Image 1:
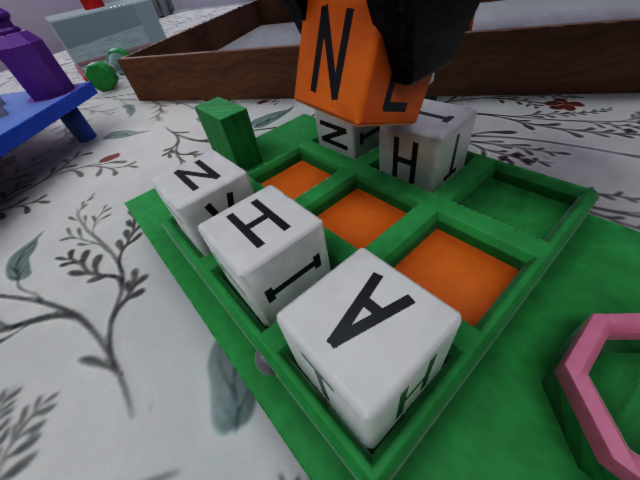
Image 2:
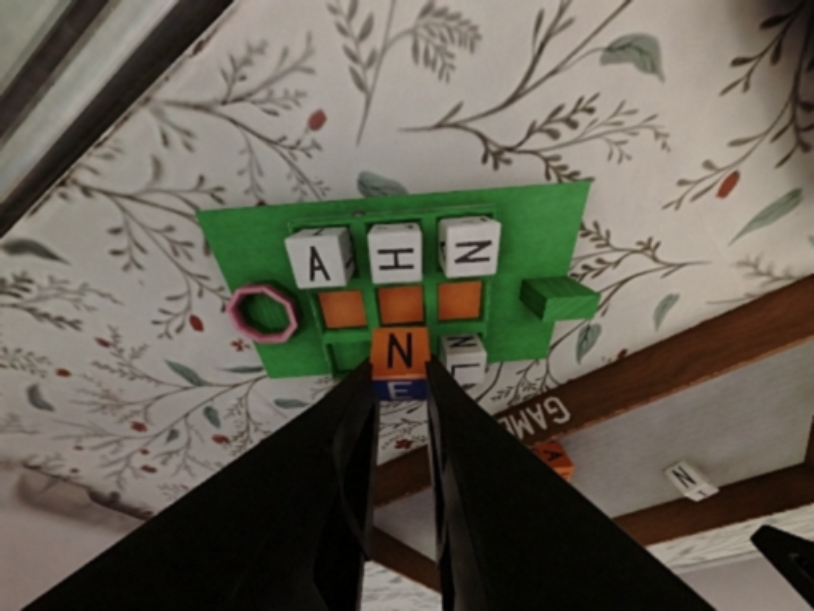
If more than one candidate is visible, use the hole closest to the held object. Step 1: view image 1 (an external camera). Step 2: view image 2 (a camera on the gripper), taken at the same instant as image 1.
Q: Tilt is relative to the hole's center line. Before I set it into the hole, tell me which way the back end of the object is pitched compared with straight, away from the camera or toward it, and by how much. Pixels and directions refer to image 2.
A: Away from the camera by 21°
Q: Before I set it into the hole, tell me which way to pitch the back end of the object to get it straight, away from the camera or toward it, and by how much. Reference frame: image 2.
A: Toward the camera by 21°
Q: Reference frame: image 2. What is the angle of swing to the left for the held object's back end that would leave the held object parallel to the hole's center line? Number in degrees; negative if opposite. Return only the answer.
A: -1
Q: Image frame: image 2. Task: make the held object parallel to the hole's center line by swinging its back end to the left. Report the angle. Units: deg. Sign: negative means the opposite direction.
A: -1
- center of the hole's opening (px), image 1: (358, 206)
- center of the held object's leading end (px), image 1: (354, 113)
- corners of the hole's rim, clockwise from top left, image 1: (301, 210), (356, 173), (419, 202), (360, 250)
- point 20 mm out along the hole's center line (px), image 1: (355, 140)
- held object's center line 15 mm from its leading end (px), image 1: (372, 30)
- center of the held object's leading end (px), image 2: (401, 341)
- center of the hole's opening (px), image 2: (401, 309)
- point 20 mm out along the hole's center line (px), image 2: (401, 331)
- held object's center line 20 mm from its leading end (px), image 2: (401, 390)
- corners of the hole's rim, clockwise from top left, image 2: (374, 288), (424, 285), (425, 327), (380, 330)
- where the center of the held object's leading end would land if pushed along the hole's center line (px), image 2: (401, 309)
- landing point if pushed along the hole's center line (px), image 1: (359, 205)
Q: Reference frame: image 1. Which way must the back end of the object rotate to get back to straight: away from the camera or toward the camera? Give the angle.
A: Toward the camera, 13°
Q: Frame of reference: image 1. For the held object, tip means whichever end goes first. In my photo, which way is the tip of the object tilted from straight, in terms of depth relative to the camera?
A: Toward the camera
